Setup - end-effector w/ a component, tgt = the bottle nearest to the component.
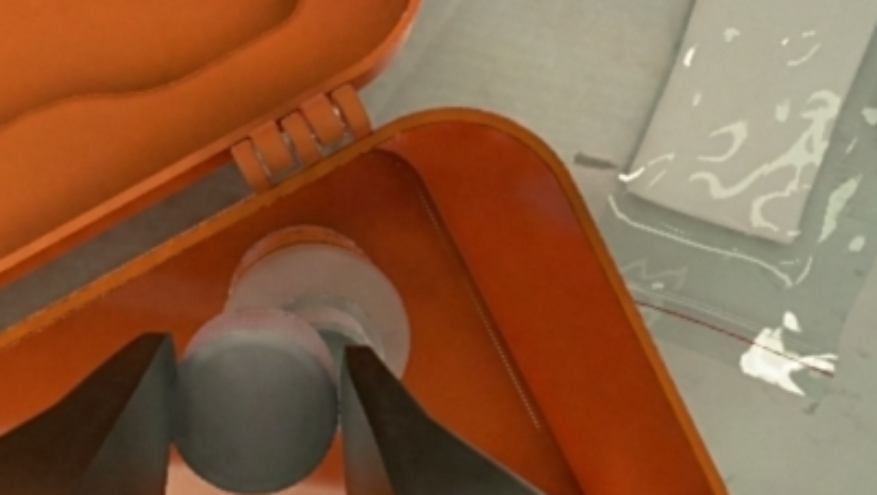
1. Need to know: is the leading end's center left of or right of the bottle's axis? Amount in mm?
left, 13 mm
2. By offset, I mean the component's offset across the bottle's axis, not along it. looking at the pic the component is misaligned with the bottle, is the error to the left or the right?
to the left
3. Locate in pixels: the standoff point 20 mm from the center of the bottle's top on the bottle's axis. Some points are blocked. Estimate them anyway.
(329, 406)
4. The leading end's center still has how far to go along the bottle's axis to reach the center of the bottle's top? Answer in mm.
Hard to tell from nearly end-on: probably 14 to 34 mm. A side view would settle it.
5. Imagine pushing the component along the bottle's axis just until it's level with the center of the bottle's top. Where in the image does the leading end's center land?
(258, 360)
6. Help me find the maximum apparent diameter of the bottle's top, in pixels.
116 px
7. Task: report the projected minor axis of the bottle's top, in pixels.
111 px
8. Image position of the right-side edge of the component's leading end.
(336, 384)
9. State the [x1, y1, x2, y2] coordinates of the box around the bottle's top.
[265, 321, 380, 434]
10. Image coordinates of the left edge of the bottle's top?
(264, 378)
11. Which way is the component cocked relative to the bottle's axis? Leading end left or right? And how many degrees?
right, 1°
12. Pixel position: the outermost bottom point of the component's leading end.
(257, 460)
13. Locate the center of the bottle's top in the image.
(323, 378)
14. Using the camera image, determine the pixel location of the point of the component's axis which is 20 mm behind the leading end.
(252, 414)
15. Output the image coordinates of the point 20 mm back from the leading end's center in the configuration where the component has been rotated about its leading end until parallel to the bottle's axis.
(255, 415)
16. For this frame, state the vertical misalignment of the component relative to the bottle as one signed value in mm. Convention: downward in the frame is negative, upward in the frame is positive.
+4 mm
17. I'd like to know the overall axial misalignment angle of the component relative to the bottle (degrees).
2°
